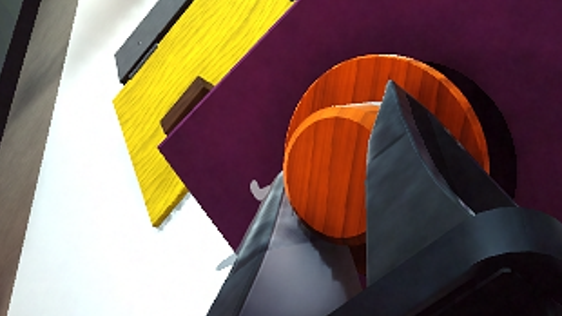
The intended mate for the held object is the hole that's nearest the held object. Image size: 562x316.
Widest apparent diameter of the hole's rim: 215 px
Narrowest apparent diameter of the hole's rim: 198 px
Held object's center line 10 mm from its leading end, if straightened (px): x=361, y=172
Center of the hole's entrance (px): x=412, y=167
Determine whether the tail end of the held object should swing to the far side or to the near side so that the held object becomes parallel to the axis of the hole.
Near side
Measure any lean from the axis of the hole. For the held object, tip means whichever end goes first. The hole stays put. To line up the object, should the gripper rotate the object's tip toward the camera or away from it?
Rotate the tip 4.7° away from the camera.
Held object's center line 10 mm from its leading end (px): x=356, y=172
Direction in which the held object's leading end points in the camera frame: [0.46, -0.06, 0.89]
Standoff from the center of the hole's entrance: 10 mm
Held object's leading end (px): x=386, y=165
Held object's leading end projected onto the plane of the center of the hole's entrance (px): x=408, y=159
